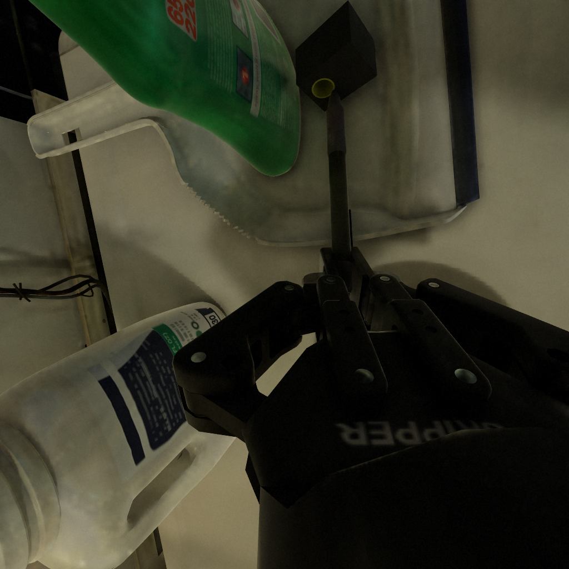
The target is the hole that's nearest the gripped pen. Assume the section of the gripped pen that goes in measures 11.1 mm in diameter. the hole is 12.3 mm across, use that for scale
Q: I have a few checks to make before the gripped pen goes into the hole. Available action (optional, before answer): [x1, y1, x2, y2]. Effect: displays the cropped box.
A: [280, 70, 380, 170]
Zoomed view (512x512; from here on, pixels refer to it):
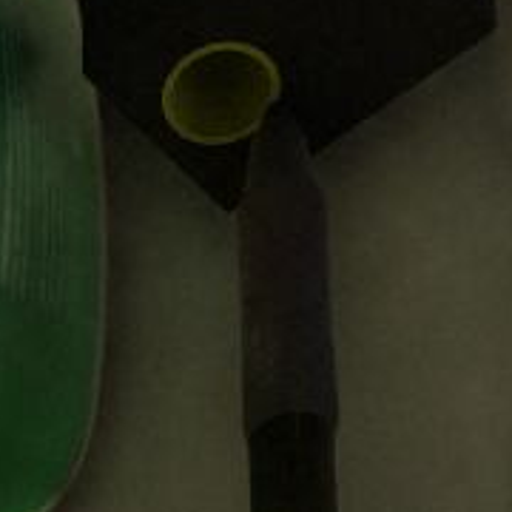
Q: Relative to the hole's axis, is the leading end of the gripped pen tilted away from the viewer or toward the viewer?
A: away
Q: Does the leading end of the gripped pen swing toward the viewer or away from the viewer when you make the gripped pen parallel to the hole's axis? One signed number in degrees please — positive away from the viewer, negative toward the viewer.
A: -2
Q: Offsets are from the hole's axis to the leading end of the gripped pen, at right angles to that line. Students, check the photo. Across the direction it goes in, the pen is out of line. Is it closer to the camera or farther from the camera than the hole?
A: Farther
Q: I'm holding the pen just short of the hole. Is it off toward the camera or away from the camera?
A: It's off away from the camera.
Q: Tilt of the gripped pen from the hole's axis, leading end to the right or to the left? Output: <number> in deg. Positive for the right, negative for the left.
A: 1
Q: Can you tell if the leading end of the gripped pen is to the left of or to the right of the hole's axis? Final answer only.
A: right
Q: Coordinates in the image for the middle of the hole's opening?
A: (220, 95)
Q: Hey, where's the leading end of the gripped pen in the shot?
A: (276, 109)
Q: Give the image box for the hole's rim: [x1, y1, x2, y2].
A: [170, 50, 271, 136]
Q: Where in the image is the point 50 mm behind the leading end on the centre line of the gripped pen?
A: (292, 457)
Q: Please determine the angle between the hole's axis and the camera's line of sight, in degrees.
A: 44°
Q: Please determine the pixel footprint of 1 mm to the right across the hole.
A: 8.3
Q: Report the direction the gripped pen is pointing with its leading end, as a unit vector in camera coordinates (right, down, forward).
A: [0.01, -0.97, 0.26]
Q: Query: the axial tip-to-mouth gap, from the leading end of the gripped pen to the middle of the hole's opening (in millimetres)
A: 1.8 mm
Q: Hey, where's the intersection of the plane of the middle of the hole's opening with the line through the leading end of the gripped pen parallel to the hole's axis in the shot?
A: (275, 97)
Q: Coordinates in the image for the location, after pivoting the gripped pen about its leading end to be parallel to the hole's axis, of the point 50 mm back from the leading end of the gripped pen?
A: (297, 466)
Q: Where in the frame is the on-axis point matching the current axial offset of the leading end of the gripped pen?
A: (221, 106)
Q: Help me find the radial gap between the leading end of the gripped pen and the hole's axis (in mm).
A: 6.9 mm
